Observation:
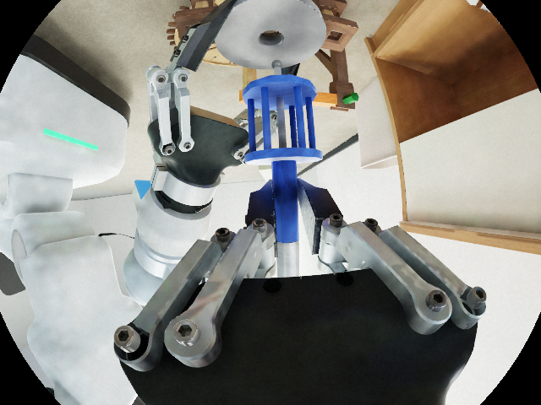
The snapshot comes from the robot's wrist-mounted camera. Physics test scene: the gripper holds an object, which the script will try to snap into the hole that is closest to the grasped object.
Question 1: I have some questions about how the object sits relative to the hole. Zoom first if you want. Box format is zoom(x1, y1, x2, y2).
zoom(220, 0, 320, 100)
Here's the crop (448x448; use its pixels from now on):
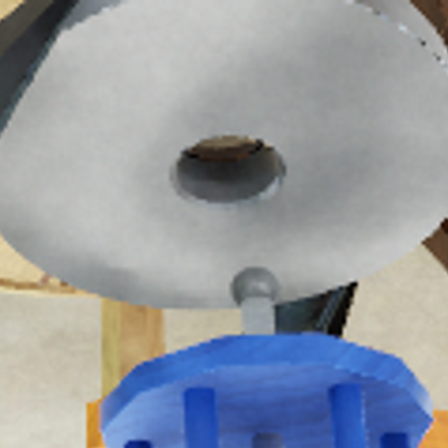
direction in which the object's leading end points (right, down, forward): [-0.05, -0.99, -0.11]
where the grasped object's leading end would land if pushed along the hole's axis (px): (245, 208)
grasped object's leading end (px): (253, 270)
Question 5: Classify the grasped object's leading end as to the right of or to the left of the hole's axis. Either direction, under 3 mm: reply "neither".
neither
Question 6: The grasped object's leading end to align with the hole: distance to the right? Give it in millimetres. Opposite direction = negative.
-2
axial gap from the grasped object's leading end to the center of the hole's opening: 15 mm
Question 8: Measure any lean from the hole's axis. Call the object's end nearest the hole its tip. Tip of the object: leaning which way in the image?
Right
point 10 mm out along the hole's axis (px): (232, 214)
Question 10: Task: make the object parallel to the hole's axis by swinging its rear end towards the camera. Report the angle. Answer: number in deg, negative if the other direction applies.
5.8
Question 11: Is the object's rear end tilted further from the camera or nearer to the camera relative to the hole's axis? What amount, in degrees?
5.8 deg further
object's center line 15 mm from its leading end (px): (259, 344)
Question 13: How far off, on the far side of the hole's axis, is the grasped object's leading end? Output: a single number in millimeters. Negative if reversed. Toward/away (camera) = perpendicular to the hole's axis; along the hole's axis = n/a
9
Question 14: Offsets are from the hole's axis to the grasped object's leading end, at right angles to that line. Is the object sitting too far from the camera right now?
Yes
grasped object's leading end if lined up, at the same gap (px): (235, 235)
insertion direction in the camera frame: [-0.08, -1.00, 0.00]
